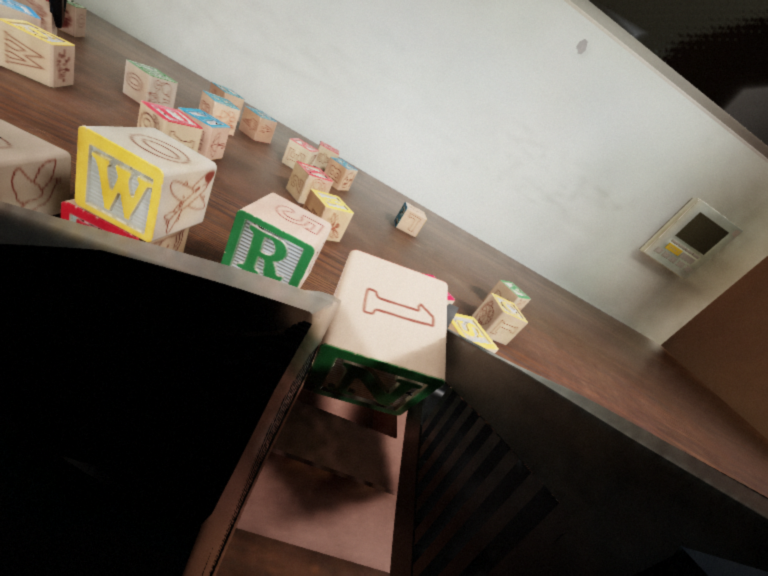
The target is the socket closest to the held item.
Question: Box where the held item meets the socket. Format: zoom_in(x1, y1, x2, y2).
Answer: zoom_in(200, 240, 490, 530)
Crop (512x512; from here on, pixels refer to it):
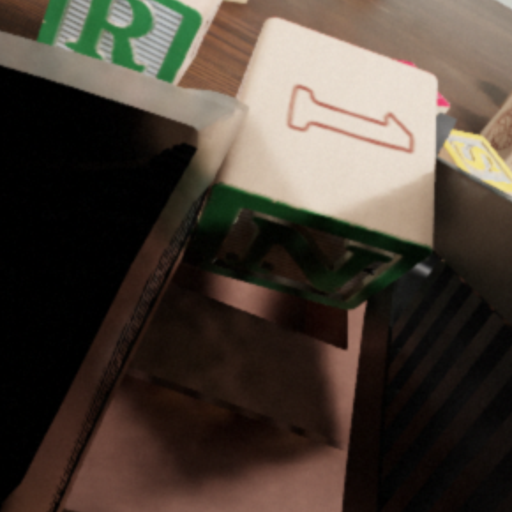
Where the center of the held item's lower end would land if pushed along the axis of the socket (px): (266, 235)
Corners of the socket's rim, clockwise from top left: (202, 139), (348, 205), (347, 351), (147, 272)
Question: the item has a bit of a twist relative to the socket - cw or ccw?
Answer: ccw
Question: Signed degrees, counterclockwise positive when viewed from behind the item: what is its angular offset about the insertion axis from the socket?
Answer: +3
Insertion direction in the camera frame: [-0.48, 0.76, 0.44]
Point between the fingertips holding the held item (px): (314, 164)
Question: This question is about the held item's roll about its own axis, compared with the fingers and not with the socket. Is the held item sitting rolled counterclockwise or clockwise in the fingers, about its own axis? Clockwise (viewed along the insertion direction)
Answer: Counterclockwise
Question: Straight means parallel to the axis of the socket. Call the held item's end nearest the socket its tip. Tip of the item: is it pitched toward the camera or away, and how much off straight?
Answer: Away, 23°
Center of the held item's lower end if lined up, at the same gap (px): (286, 204)
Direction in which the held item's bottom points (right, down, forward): [-0.33, 0.57, 0.75]
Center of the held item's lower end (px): (286, 206)
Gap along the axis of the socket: 8.1 mm
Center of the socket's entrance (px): (266, 232)
